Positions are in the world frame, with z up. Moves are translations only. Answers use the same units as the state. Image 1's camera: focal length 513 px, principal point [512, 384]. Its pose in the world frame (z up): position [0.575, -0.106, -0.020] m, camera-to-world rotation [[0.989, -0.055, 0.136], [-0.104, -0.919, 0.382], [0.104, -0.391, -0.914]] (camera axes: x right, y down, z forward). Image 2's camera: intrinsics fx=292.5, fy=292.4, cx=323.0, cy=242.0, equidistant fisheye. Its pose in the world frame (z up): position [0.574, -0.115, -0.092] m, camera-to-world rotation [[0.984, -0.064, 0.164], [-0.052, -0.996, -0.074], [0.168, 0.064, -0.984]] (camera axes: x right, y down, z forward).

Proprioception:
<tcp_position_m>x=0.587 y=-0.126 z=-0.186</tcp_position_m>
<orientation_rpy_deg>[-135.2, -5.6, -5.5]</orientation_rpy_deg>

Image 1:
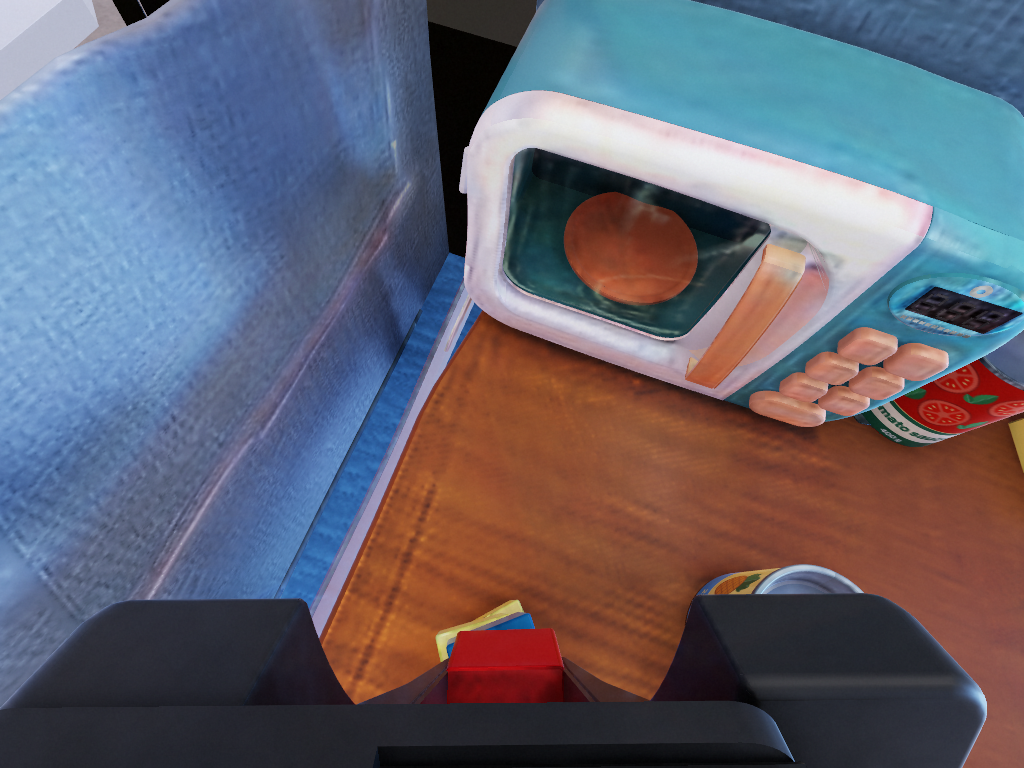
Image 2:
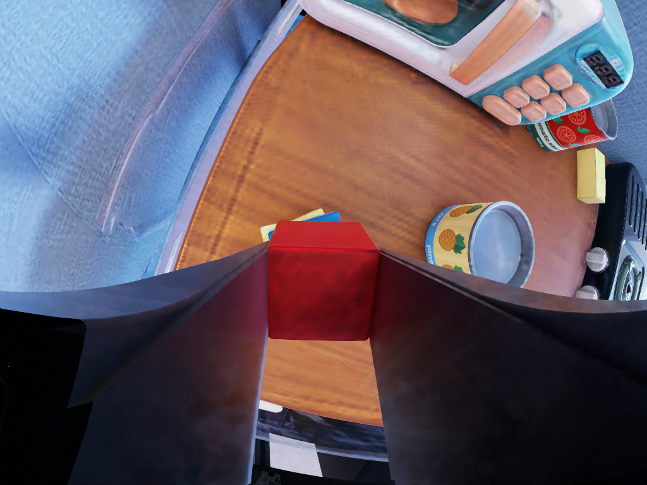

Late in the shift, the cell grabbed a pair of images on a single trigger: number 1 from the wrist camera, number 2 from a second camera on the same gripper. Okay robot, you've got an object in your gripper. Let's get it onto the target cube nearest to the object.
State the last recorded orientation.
[-135.2, -5.6, -5.5]

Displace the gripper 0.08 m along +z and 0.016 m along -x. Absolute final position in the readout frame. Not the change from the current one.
x=0.571 y=-0.126 z=-0.106
